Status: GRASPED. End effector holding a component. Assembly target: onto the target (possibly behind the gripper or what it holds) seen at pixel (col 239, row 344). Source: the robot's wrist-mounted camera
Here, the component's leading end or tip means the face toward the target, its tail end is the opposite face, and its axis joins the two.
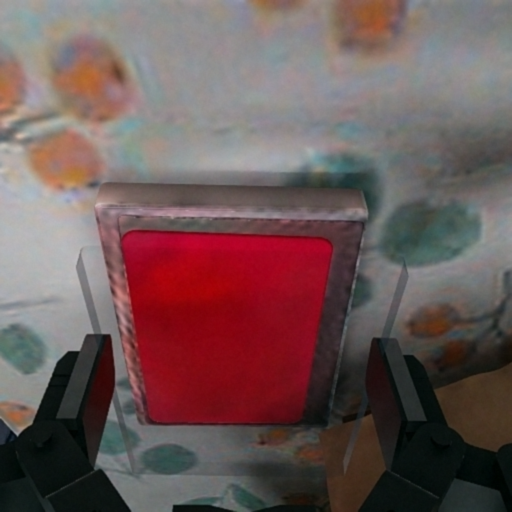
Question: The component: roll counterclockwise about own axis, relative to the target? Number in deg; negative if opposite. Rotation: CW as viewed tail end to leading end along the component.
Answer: 0
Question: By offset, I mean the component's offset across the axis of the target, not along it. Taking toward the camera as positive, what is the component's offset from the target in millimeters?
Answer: 8.8 mm
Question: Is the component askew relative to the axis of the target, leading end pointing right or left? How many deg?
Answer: Right, 1 deg
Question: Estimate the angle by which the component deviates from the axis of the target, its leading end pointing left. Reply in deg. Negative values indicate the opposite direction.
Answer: -1
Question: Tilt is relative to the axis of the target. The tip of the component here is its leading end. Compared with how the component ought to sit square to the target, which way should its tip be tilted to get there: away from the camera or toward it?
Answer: Away from the camera
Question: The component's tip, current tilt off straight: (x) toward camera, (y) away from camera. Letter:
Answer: x
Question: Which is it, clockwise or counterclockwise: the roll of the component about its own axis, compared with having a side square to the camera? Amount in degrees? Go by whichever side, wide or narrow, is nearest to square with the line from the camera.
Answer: Clockwise, 2 deg
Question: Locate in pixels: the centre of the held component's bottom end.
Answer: (244, 383)
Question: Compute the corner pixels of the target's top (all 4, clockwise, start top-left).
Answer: (110, 217), (376, 223), (323, 428), (145, 427)
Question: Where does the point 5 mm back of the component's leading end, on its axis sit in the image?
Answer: (244, 396)
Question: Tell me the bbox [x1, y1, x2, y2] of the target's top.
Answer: [110, 217, 376, 428]
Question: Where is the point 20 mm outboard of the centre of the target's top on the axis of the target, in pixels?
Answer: (239, 391)
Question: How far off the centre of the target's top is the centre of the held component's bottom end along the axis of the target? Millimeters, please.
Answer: 22.4 mm
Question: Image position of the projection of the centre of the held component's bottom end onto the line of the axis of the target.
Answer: (239, 397)
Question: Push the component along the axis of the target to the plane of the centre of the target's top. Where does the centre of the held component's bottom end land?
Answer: (243, 329)
